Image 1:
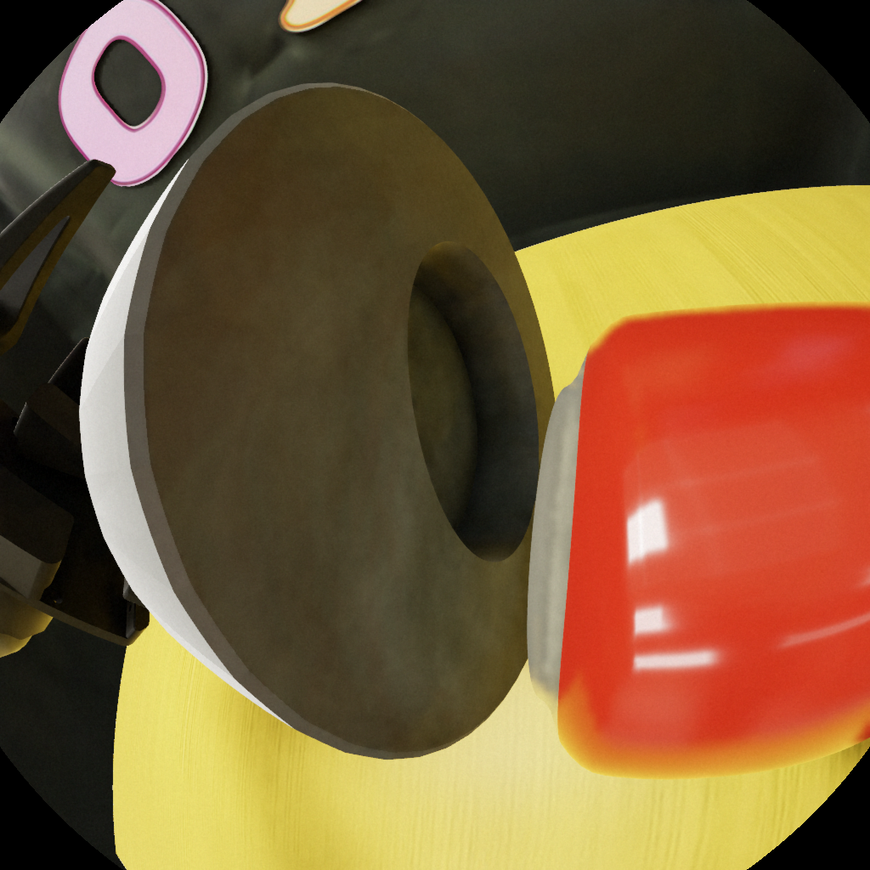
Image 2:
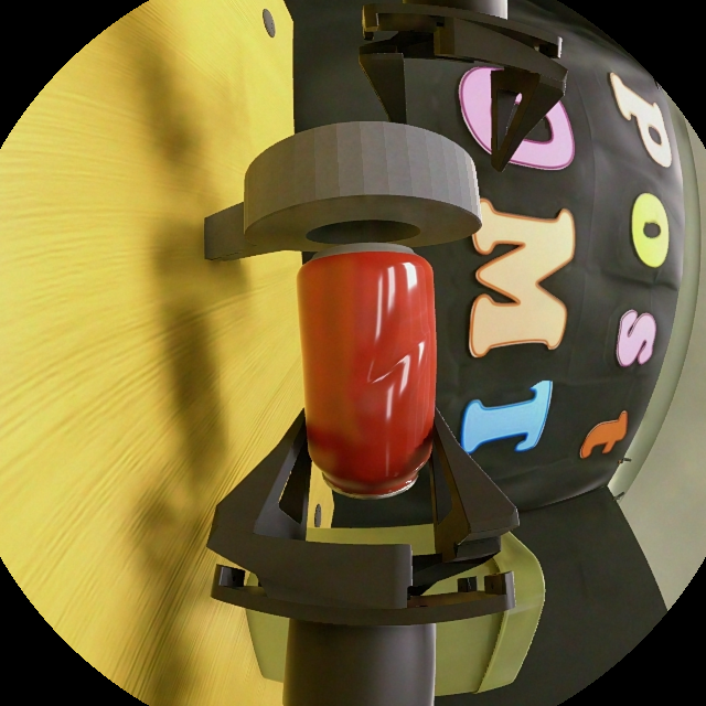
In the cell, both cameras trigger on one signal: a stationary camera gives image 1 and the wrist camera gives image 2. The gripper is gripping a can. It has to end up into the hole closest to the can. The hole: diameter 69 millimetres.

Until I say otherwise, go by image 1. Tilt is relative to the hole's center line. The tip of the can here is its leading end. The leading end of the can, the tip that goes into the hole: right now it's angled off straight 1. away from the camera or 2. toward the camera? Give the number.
1
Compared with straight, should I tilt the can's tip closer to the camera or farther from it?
Closer to the camera.
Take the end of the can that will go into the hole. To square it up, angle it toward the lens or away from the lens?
Toward the lens
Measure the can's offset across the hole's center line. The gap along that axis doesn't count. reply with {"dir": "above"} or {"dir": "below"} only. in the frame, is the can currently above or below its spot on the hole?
{"dir": "below"}
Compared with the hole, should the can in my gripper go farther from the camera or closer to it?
It should go farther from the camera.
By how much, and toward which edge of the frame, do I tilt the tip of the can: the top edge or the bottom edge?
4° toward the bottom edge
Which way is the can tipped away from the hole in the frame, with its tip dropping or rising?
rising
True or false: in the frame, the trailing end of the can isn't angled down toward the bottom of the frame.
False
